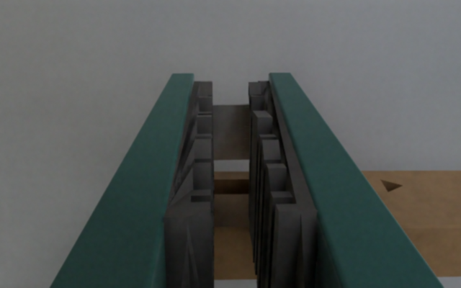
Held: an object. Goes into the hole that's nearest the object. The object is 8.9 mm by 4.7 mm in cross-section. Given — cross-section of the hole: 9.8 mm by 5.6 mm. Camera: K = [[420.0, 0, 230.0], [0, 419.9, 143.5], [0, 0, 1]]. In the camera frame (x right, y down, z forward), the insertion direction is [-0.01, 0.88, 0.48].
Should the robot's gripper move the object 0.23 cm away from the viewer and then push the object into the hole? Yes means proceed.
No. That move goes the wrong way. Tilt the object's back end 9 degrees away from the viewer, pivoting on its leading end. Move the object 0.23 cm toward the viewer. Then guide it straight in.
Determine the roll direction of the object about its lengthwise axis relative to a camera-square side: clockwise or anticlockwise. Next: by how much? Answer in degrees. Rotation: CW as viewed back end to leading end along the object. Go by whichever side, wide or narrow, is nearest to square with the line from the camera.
anticlockwise, 2 degrees
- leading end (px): [229, 152]
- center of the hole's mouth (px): [229, 186]
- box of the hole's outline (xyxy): [206, 179, 252, 194]
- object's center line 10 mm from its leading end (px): [229, 113]
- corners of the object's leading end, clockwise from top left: [208, 146], [249, 145], [250, 159], [208, 160]
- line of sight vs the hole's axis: 56 degrees
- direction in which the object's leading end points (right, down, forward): [0.00, 0.79, 0.61]
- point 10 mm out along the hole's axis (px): [229, 146]
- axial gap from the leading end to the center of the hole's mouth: 0.71 cm
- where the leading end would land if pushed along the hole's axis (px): [228, 180]
